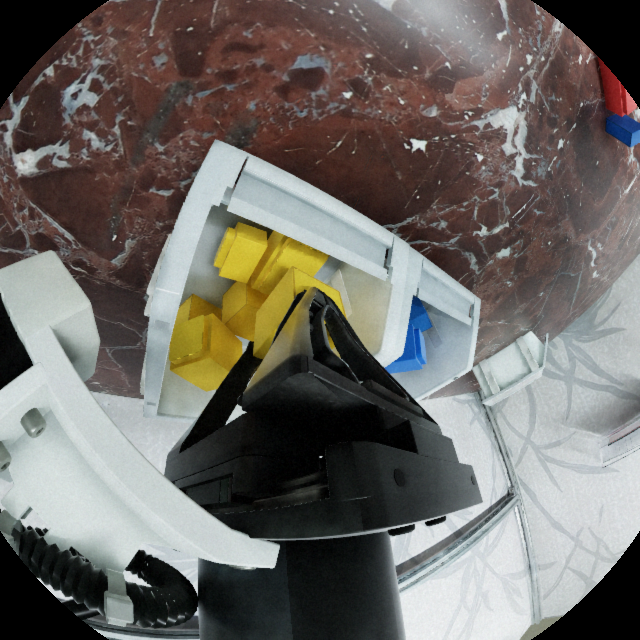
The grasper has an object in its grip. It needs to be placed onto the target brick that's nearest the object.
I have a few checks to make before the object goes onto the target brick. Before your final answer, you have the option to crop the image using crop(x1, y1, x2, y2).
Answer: crop(210, 200, 350, 340)
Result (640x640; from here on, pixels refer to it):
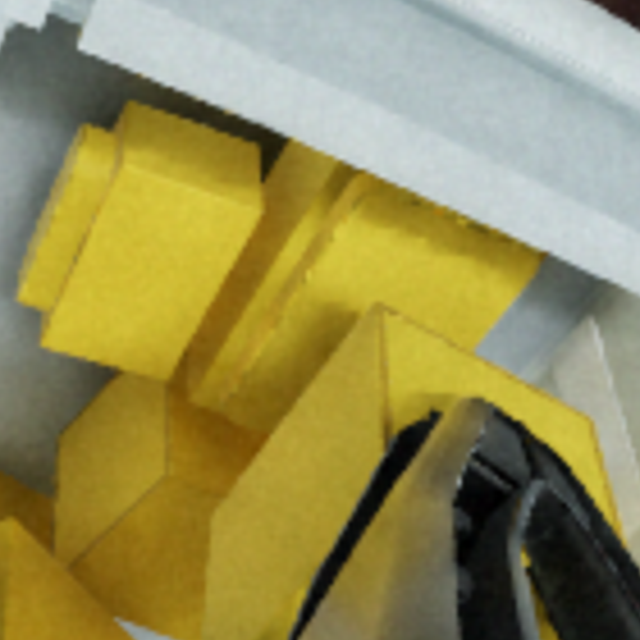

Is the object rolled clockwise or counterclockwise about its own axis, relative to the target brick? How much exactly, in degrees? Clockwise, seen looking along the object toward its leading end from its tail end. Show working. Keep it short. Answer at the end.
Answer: Across its leading end, its midline runs from (286, 414) to (499, 516)
Matched to the target brick, that would run from (281, 421) to (505, 510)
So it's rolled about 4° clockwise
=> 4° clockwise

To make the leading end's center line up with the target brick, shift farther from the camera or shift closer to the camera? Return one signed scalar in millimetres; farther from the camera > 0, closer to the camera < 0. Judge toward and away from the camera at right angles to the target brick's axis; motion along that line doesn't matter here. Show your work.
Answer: Leading end at (397, 467), target brick at (375, 340)
Gap along the axis ≈ 17.1 mm
Pushed straight on, it lands at (380, 371)
Its miss has a component of 31.2 px farther from the camera
Scale that way ≈ 5.47 px/mm
Offset = 31.2 / 5.47 = 5.7 mm
=> -5.7

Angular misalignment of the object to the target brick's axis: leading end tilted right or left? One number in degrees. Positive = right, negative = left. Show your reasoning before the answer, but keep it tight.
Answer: Leading end at (397, 467)
10 mm back along its center line: (401, 522)
If it were straight, that would be at (408, 530)
The difference has a component of 5.9 px left
At about 8.47 px/mm, that's 5.9 / 8.47 = 0.7 mm
Its tail end leans asin(0.7 / 10) = 4° that way, so its leading end points right
=> 4

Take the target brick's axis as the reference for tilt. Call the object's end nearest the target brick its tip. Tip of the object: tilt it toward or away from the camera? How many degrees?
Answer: Toward, 9°

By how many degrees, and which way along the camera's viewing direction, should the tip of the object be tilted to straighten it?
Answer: 9° toward the camera
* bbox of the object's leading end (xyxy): [210, 297, 593, 604]
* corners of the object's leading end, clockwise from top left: (374, 297), (593, 418), (416, 604), (210, 515)
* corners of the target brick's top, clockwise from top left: (366, 182), (552, 258), (383, 468), (212, 421)
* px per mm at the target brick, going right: 7.7
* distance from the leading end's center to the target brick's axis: 5.7 mm
